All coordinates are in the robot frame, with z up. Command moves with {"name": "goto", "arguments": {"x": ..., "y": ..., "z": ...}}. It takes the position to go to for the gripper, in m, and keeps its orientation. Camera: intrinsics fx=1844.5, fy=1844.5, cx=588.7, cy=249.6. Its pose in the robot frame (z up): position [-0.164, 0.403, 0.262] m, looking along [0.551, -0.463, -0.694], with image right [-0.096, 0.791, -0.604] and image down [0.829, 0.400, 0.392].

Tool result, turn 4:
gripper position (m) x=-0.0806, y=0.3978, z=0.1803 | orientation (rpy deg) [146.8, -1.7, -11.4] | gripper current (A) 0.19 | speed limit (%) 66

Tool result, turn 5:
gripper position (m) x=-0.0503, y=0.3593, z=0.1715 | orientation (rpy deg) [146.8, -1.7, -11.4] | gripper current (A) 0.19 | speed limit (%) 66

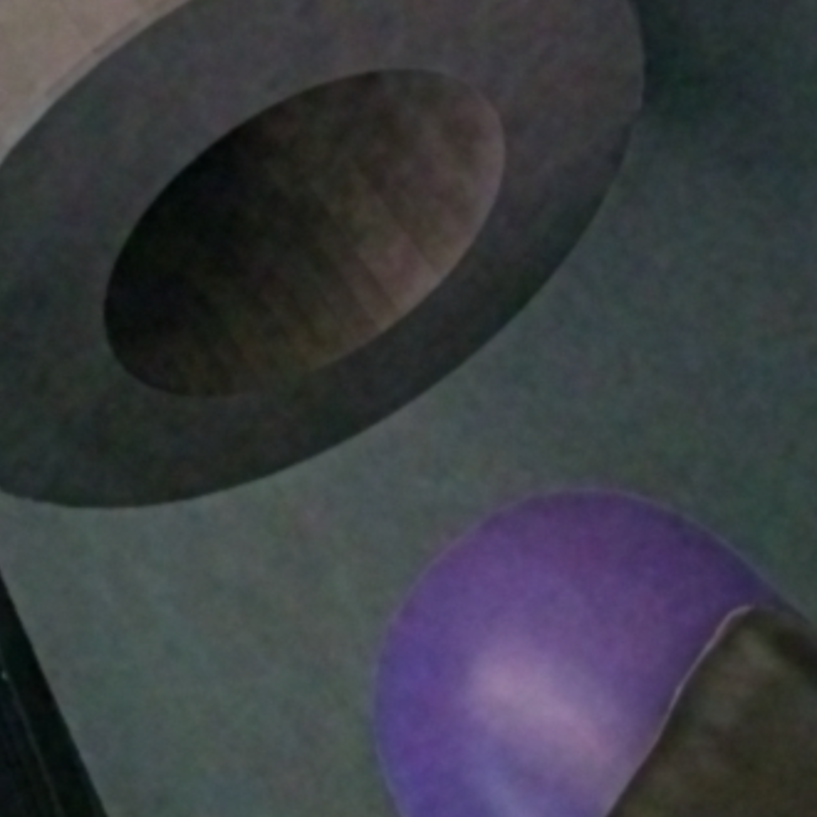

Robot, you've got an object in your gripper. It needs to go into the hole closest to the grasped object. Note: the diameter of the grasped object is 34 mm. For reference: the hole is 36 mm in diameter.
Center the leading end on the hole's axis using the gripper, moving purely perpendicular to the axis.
{"name": "goto", "arguments": {"x": -0.0680, "y": 0.3627, "z": 0.1763}}
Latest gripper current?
0.19 A
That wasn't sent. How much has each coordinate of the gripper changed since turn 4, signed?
x=0.0303, y=-0.0385, z=-0.0088
